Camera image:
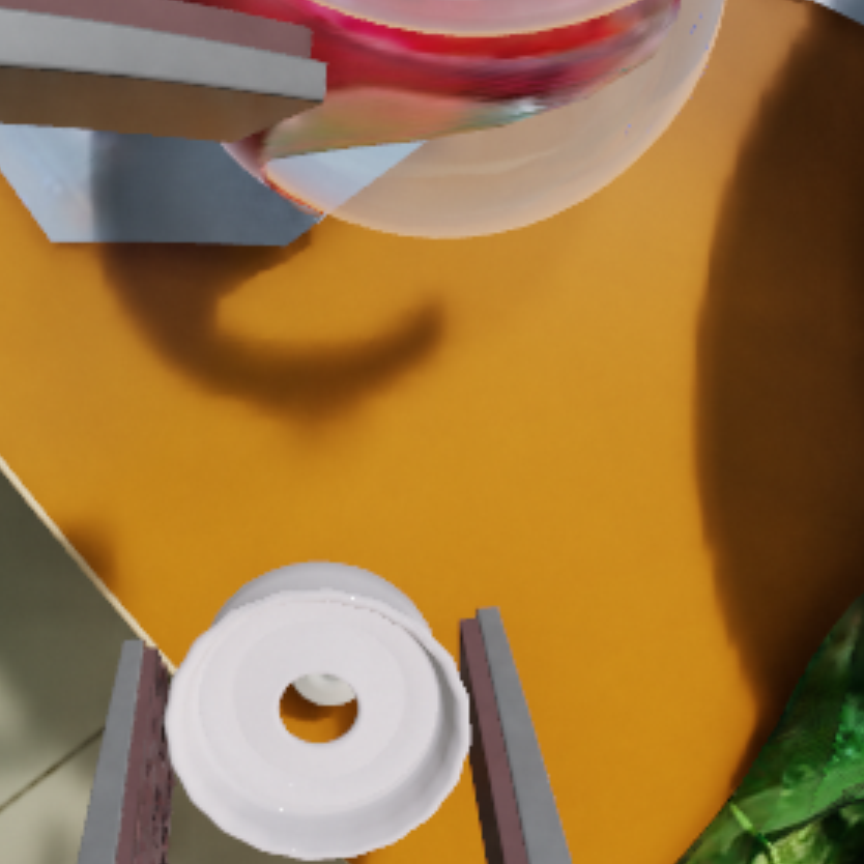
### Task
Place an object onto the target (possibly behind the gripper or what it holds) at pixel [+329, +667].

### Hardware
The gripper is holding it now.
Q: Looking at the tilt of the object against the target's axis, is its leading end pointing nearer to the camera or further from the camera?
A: Nearer

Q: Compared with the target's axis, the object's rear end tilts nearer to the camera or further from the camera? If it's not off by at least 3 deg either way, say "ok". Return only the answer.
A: Further

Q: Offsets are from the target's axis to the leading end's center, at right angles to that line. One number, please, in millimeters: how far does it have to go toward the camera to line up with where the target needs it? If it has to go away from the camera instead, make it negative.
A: -7.1 mm

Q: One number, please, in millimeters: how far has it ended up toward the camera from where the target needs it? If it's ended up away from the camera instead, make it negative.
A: +7.1 mm

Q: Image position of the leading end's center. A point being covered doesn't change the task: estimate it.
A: [319, 674]

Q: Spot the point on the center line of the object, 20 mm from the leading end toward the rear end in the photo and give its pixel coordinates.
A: [317, 725]

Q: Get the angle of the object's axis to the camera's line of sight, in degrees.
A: 24 deg

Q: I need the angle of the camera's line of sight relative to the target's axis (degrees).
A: 18 deg

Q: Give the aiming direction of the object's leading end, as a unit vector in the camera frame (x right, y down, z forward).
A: [0.03, -0.21, 0.98]

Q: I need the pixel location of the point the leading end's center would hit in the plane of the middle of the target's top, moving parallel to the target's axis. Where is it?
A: [323, 633]
